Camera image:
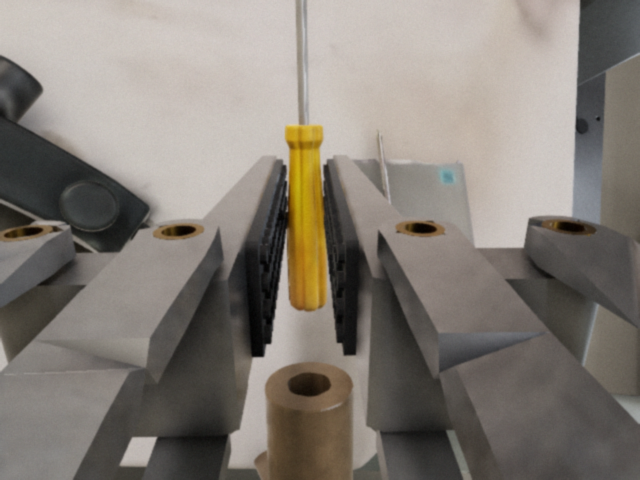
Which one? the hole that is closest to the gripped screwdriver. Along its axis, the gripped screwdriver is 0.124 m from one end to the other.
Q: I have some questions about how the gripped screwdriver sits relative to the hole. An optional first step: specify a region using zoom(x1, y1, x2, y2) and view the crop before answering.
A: zoom(170, 170, 460, 460)
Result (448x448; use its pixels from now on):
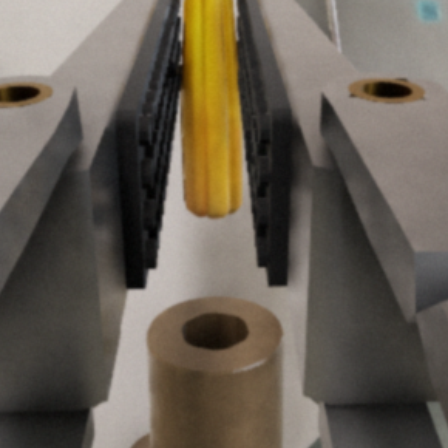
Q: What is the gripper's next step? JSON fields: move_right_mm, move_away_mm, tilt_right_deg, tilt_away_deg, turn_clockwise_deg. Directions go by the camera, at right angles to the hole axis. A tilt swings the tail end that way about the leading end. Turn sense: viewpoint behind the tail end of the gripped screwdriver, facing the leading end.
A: {"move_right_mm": 0.0, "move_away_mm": -0.2, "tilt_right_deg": 0, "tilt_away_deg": 5, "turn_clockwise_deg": 0}
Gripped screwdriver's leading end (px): x=213, y=209
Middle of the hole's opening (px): x=215, y=330
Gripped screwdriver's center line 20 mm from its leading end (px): x=211, y=121
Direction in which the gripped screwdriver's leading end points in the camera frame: [0.01, 0.95, 0.32]
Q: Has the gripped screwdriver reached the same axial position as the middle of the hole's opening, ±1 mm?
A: No
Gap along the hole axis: 29 mm
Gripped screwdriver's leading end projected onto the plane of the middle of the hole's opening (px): x=215, y=329
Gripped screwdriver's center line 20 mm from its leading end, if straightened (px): x=211, y=119
